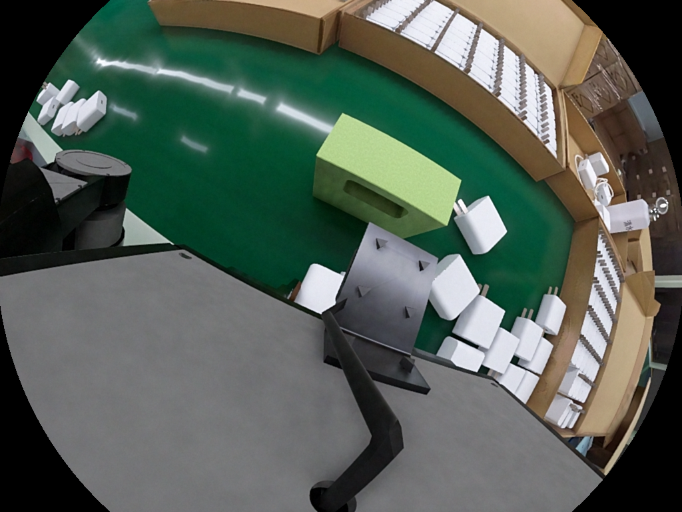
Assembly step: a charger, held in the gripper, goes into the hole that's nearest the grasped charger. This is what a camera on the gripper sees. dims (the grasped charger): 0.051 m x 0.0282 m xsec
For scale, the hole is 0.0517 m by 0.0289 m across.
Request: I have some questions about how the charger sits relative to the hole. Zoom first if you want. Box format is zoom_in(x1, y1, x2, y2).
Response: zoom_in(280, 150, 490, 360)
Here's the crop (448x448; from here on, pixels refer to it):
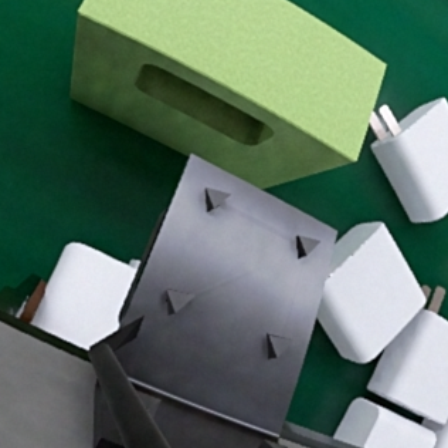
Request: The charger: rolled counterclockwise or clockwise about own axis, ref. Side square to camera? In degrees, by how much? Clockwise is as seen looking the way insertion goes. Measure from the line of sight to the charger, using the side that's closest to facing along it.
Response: Clockwise, 8°
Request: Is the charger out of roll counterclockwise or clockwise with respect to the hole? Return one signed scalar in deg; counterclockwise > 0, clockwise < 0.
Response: 1
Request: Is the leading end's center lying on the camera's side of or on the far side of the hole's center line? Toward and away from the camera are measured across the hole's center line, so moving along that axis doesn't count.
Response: Far side
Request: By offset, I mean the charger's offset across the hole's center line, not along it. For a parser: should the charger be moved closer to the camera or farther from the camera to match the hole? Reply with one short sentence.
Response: It should be moved closer to the camera.
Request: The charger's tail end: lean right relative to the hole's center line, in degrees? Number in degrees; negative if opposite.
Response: 2
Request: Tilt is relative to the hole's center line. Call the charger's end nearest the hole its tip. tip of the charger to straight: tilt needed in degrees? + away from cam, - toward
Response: -20°
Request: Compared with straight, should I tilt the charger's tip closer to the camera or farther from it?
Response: Closer to the camera.
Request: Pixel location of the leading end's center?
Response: [131, 282]
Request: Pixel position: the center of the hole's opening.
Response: [202, 107]
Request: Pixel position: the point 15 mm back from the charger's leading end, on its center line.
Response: [114, 321]
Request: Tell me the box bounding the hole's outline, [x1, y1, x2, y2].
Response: [130, 58, 281, 148]
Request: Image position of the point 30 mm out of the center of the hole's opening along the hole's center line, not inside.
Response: [167, 182]
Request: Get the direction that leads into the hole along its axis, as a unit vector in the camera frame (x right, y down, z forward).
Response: [0.42, -0.90, 0.10]
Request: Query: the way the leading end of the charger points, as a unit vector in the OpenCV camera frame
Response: [0.36, -0.83, 0.43]
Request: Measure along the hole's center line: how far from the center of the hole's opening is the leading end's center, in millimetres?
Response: 66 mm
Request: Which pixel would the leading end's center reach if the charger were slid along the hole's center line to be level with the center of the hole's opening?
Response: [206, 117]
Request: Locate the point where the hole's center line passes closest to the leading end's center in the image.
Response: [122, 278]
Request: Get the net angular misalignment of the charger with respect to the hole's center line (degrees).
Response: 20°
